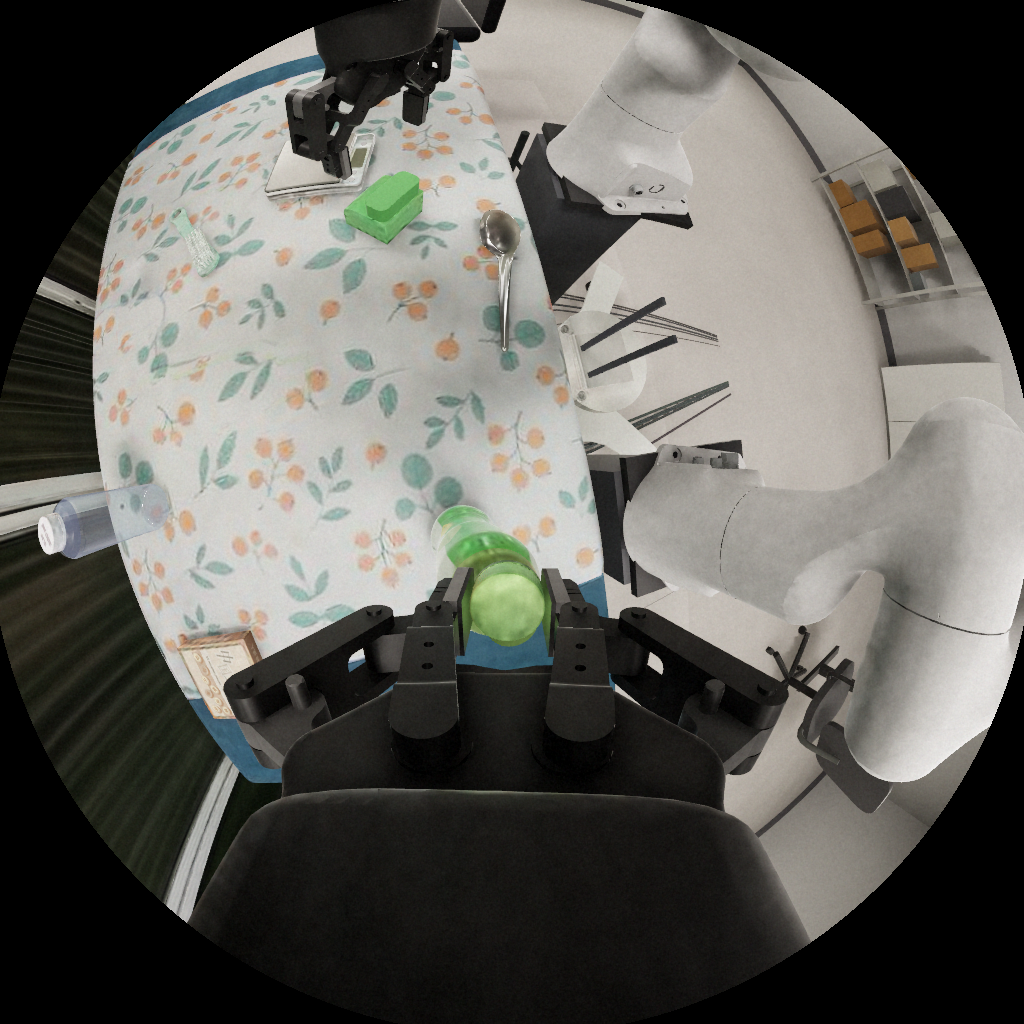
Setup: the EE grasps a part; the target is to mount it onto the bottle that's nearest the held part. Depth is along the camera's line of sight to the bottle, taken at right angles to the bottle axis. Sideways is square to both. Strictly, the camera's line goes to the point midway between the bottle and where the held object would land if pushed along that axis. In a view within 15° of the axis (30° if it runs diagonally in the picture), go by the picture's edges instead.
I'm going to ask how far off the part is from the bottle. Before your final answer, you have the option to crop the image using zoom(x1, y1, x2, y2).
zoom(400, 500, 610, 710)
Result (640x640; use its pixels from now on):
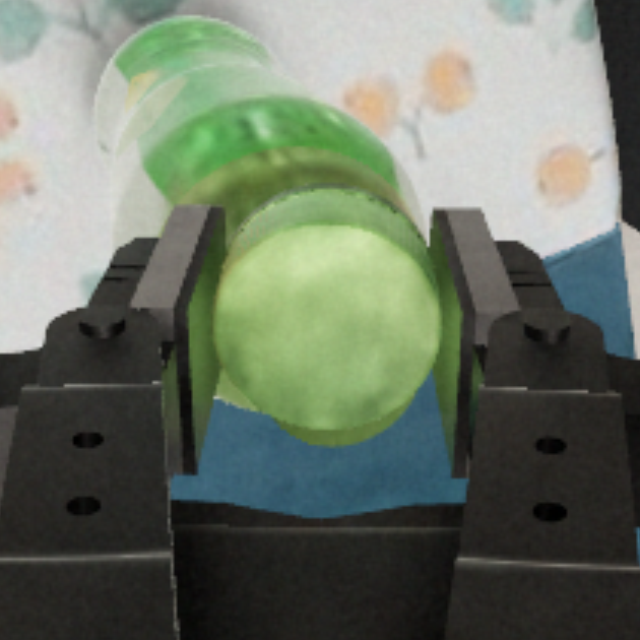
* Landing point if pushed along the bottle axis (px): (321, 274)
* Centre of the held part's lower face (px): (328, 284)
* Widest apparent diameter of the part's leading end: 214 px
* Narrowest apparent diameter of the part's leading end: 196 px
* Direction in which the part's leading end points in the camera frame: [0.01, -0.15, 0.99]
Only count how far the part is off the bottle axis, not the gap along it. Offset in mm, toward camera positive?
16 mm
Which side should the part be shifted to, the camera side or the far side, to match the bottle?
The far side, 16 mm.
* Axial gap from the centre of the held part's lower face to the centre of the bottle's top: 4 mm
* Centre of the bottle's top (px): (342, 374)
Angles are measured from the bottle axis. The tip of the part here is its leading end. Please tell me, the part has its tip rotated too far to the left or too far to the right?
Too far to the right.
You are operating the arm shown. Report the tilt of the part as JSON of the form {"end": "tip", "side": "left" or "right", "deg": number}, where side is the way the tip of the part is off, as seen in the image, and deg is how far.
{"end": "tip", "side": "right", "deg": 13}
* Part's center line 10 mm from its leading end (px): (327, 311)
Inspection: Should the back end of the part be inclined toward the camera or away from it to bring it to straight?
The back end should be inclined 7° away from the camera.
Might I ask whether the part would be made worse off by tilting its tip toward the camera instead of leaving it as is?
No
